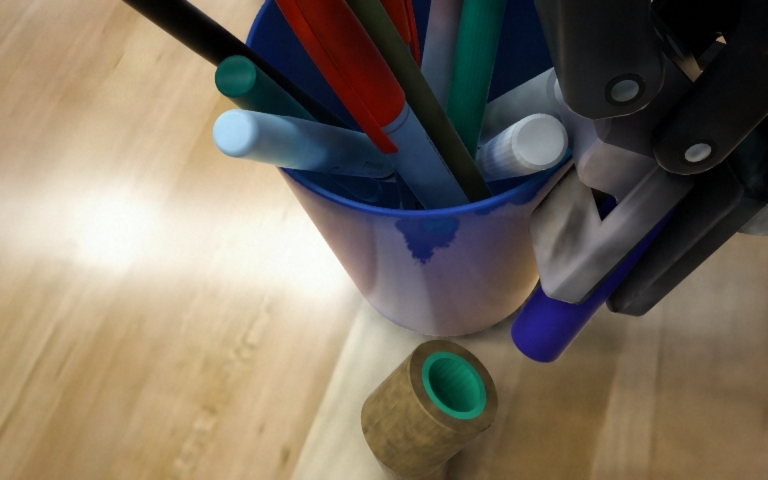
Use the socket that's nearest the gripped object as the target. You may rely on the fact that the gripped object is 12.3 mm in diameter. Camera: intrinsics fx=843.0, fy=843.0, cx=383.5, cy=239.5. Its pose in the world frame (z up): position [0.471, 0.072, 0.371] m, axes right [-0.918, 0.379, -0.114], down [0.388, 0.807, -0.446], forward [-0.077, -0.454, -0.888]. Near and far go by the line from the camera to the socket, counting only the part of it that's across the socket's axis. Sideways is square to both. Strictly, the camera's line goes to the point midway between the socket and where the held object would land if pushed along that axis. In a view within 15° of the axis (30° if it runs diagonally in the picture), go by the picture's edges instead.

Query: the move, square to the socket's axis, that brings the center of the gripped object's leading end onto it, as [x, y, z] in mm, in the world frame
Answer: [3.4, -3.2, 2.6]

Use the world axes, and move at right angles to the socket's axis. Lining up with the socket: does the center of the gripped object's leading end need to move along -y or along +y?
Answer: -y

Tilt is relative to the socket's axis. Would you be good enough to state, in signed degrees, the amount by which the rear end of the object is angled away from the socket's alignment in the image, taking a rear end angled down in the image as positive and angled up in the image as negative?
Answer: -9°

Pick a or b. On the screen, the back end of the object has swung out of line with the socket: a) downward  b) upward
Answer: b

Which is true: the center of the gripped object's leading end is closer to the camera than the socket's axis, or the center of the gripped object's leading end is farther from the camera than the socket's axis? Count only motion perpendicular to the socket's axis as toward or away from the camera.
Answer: farther

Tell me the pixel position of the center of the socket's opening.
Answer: (454, 384)

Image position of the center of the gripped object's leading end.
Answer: (534, 341)

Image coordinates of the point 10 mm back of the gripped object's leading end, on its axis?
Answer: (557, 311)

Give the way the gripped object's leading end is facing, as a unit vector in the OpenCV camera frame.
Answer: [-0.37, 0.70, 0.62]

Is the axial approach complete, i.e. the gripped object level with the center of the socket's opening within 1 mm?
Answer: no

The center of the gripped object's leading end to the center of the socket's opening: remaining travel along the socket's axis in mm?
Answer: 24.2 mm

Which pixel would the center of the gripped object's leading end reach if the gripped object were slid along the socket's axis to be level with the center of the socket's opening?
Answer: (473, 394)

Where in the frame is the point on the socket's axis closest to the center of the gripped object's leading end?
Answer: (514, 330)
